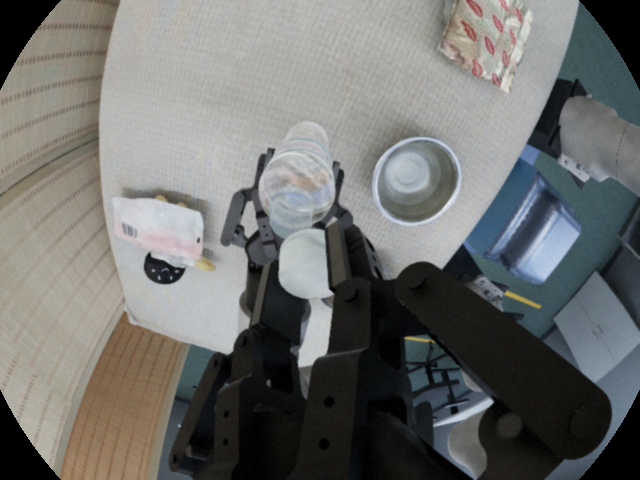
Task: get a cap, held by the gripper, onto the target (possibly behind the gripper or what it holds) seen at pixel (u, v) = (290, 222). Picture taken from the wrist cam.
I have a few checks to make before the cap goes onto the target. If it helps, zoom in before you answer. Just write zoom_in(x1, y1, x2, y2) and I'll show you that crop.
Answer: zoom_in(240, 170, 400, 330)
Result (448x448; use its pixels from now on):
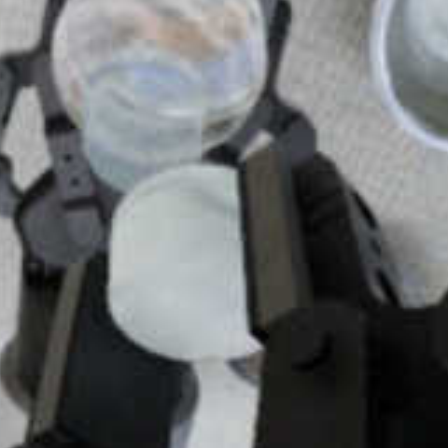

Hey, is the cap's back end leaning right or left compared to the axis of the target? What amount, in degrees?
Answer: right, 3°

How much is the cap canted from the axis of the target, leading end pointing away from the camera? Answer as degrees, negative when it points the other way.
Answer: -4

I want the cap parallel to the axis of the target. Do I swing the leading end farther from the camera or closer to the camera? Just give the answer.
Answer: farther

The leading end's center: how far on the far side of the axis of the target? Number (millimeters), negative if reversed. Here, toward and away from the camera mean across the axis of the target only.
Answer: -3

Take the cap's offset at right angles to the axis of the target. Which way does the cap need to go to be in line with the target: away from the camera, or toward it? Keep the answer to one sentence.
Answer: It needs to go away from the camera.

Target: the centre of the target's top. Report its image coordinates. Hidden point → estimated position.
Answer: (141, 147)

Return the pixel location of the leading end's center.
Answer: (202, 235)

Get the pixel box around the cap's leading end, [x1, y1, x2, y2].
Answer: [112, 164, 291, 294]

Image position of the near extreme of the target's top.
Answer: (145, 94)

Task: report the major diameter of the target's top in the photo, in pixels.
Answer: 120 px

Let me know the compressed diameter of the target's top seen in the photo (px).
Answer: 101 px

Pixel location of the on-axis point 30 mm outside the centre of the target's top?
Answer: (126, 239)

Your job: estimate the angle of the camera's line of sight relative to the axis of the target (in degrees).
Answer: 33°

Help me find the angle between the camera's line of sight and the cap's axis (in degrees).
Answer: 44°

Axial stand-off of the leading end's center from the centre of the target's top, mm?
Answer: 31 mm

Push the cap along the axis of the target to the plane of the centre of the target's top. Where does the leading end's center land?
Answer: (204, 140)

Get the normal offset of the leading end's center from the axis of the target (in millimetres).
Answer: 13 mm
